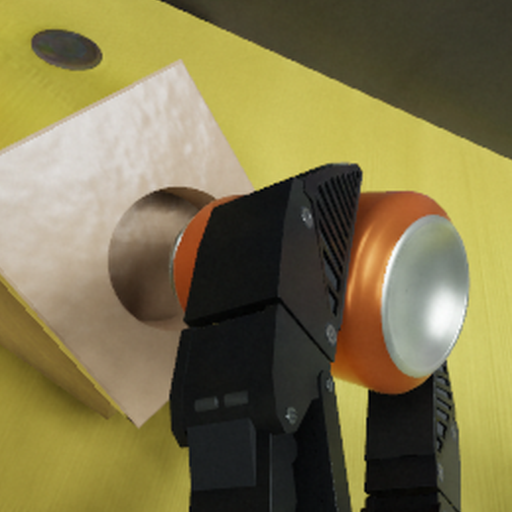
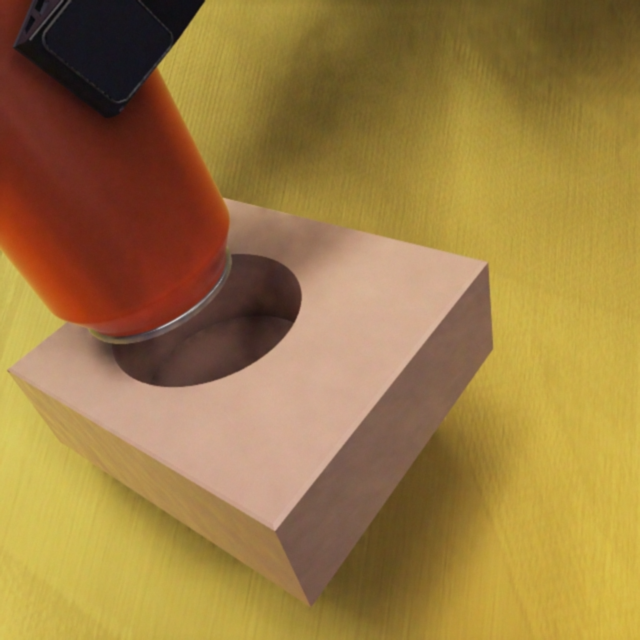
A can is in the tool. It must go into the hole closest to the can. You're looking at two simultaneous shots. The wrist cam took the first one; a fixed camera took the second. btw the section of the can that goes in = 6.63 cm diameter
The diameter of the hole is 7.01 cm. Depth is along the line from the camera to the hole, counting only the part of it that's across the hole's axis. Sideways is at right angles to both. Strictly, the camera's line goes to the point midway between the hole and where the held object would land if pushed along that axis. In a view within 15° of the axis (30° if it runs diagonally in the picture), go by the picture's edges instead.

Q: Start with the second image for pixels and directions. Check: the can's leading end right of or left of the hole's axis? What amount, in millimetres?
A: 11 mm left
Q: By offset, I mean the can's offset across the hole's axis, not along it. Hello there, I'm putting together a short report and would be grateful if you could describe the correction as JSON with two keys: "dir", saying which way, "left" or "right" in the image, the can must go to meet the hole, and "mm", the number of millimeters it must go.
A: {"dir": "right", "mm": 11}
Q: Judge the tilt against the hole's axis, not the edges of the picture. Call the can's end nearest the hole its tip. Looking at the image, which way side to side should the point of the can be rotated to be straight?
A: Left
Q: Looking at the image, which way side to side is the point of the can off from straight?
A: Right
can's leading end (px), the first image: [220, 265]
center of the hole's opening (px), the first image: [183, 259]
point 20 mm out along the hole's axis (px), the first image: [202, 261]
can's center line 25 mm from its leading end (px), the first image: [253, 270]
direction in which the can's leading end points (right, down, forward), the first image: [-0.72, -0.08, 0.68]
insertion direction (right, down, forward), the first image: [-0.64, -0.06, 0.76]
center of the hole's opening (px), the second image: [206, 313]
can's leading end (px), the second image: [159, 287]
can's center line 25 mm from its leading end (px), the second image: [122, 229]
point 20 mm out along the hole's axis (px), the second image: [187, 270]
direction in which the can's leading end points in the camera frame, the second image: [0.32, 0.71, 0.63]
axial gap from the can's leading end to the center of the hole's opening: 16 mm
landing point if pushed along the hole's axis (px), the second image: [175, 321]
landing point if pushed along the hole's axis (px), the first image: [204, 263]
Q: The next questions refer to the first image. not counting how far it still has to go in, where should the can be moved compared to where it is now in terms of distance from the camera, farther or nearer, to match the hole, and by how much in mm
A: nearer, 11 mm
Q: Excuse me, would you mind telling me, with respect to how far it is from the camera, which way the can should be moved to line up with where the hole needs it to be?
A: Nearer the camera
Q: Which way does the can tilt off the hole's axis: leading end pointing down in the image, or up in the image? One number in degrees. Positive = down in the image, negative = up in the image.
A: -1
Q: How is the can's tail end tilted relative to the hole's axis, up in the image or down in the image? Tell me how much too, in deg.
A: 1° down
